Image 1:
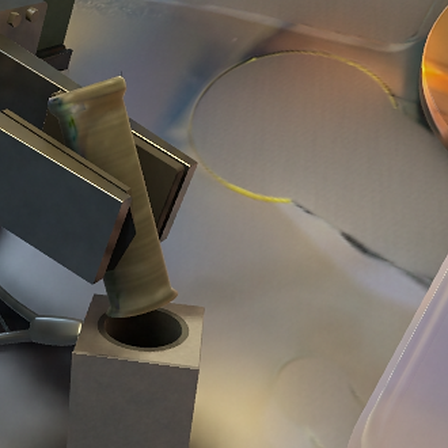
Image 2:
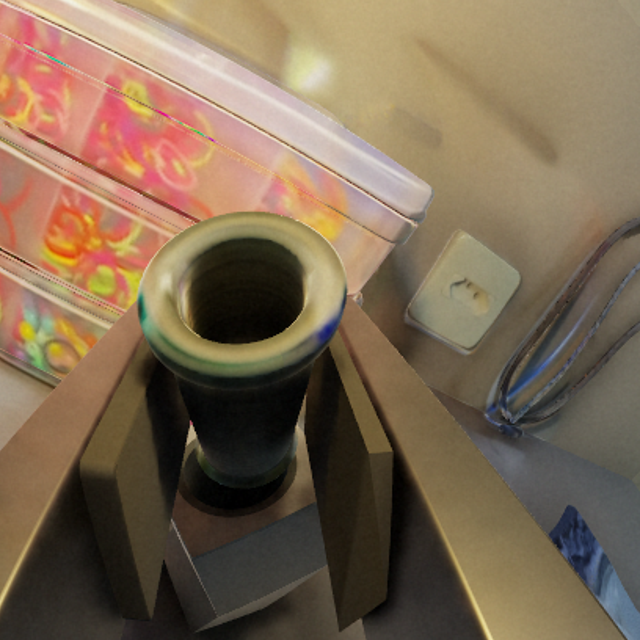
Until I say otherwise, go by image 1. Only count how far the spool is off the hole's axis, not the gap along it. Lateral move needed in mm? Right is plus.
0.9 mm

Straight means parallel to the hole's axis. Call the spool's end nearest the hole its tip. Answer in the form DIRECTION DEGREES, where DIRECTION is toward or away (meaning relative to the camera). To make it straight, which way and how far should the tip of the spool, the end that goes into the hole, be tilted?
away 10

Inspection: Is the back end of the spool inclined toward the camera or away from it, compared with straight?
The back end is inclined 10° away from the camera.

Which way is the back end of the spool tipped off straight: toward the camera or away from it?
The back end is tipped away from the camera.

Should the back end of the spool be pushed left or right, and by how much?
Right, 21°

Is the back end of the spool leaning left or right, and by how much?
Left, 21°

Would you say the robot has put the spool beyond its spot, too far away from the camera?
No

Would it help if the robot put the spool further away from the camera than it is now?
Yes

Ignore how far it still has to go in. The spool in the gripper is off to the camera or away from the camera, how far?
To the camera, 2.7 mm.
